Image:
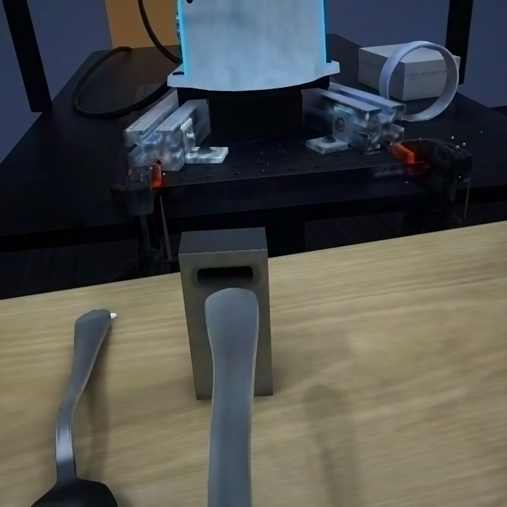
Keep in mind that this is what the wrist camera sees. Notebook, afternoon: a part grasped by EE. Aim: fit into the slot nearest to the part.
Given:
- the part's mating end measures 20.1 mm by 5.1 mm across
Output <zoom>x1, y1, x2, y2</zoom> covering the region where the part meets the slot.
<zoom>110, 220, 340, 450</zoom>
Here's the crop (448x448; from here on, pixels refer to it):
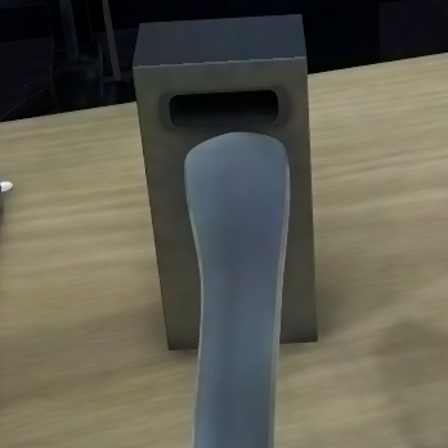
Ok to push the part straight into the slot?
Not yet. Twist the part 2 degrees clockwise, as seen from its tail end. Shift the part 3 mm left and 4 mm away from the camera. Then guide it straight in.
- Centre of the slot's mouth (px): (224, 109)
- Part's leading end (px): (236, 138)
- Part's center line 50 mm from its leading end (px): (238, 304)
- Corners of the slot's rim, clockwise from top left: (167, 95), (277, 89), (279, 123), (171, 129)
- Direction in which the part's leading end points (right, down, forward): [-0.04, -0.47, 0.88]
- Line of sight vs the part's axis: 32 degrees
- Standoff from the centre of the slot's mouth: 18 mm
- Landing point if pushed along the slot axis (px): (236, 92)
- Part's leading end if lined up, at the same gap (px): (222, 156)
